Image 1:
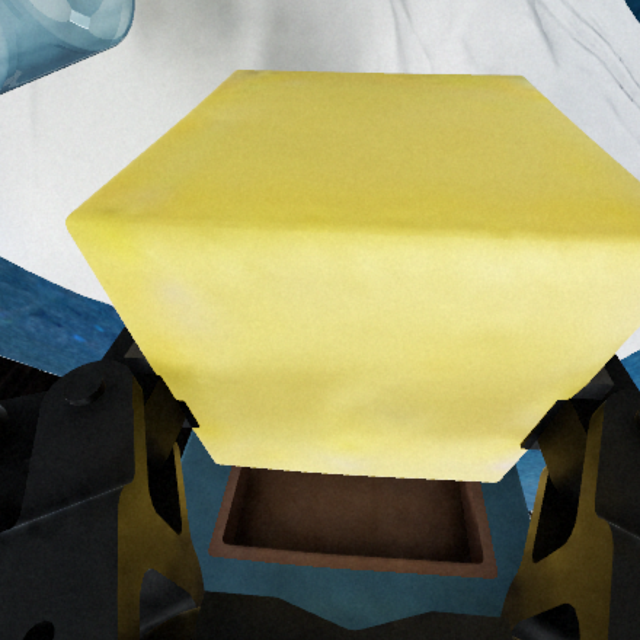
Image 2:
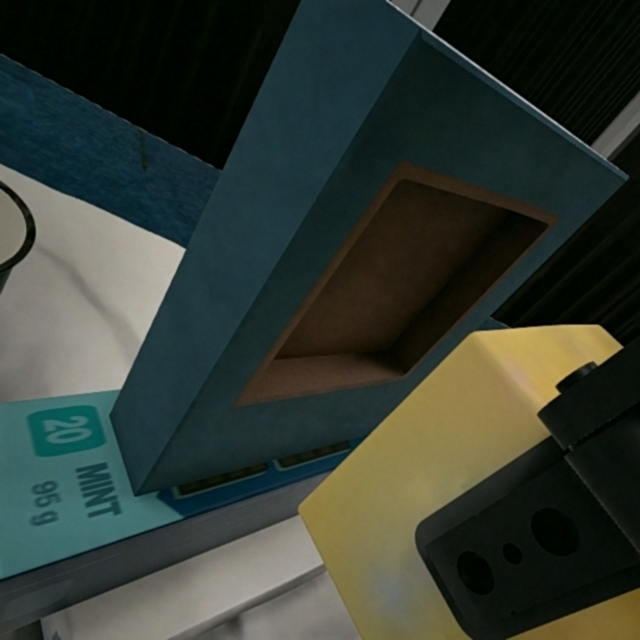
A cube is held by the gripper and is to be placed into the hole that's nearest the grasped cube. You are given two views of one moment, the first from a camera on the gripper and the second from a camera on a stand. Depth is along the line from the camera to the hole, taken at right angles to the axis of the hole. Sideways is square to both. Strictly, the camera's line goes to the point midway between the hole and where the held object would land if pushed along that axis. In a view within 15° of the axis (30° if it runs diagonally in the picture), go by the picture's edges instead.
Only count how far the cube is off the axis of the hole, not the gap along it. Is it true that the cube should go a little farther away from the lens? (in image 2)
No
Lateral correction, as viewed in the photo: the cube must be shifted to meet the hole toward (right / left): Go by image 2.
Right
